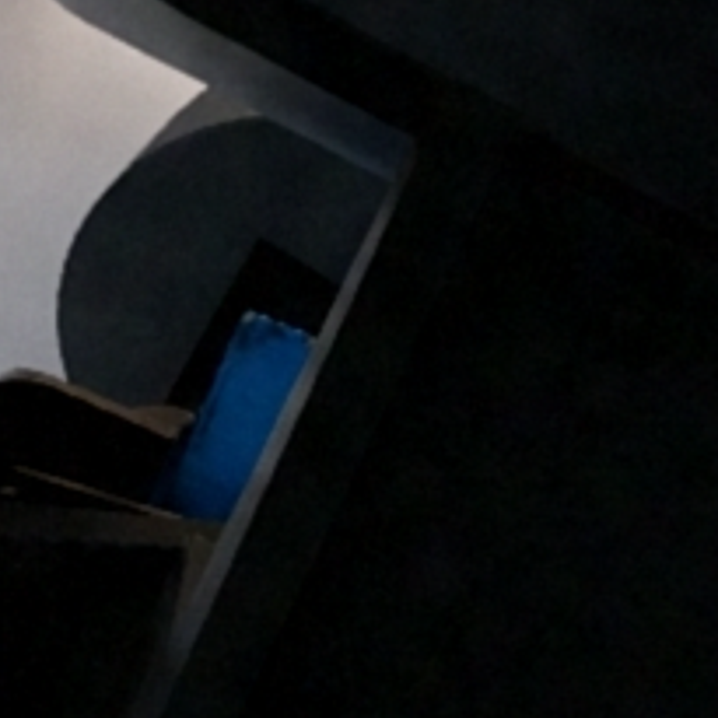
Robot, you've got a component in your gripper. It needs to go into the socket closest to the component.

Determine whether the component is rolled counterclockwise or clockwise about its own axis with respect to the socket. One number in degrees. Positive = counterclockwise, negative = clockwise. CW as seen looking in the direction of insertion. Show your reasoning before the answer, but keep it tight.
Across its leading end, its midline runs from (216, 372) to (431, 466)
Matched to the socket, that would run from (219, 366) to (425, 471)
So it's rolled about 6° counterclockwise
Final answer: 6
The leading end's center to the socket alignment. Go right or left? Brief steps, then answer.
Leading end at (325, 420), socket at (309, 390)
Gap along the axis ≈ 9.7 mm
Pushed straight in, it lands at (333, 394)
Its miss has a component of 24.5 px right
Scale that way ≈ 4.54 px/mm
Offset = 24.5 / 4.54 = 5.4 mm
Final answer: left
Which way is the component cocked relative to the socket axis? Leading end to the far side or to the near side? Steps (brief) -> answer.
If it were straight, the component would be seen about 38° from end-on
It's seen about 57° from end-on
Its back end leans 57 - 38 = 19° to the far side, so its leading end points to the near side
Final answer: near side
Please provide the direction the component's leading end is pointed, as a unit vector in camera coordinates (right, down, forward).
[0.28, -0.83, 0.48]
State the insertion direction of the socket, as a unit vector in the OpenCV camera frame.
[0.21, -0.65, 0.73]
